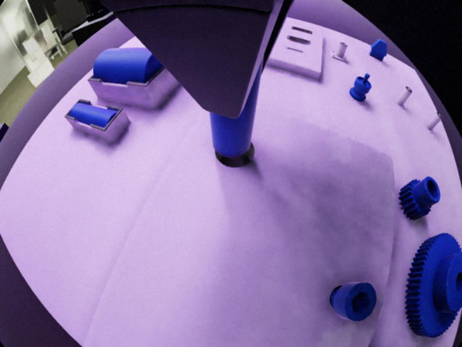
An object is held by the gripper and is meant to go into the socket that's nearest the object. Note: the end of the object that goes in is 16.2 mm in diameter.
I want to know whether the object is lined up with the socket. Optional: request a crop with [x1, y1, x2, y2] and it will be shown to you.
[190, 100, 290, 200]
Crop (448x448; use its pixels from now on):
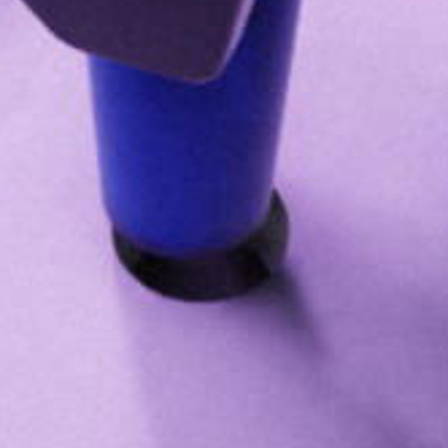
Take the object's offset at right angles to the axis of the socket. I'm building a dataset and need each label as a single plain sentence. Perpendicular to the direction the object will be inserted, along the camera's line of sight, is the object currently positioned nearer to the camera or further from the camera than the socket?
It is positioned further from the camera.
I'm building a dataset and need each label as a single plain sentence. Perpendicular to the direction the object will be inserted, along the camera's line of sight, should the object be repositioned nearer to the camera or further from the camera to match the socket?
It should be repositioned nearer to the camera.
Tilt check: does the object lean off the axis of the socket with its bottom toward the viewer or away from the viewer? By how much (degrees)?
0 degrees
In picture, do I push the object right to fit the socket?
Yes
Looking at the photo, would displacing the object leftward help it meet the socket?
No
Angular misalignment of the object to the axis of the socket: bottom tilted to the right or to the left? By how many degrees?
1 degree left
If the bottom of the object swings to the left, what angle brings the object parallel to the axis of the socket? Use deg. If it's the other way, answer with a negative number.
-1
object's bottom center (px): [185, 190]
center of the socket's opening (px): [200, 224]
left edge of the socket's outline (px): [112, 225]
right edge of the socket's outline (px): [289, 225]
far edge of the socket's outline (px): [200, 156]
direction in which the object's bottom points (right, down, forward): [-0.01, 0.47, 0.88]
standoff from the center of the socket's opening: 2.2 mm
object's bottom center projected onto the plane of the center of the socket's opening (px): [186, 204]
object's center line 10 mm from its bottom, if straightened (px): [184, 120]
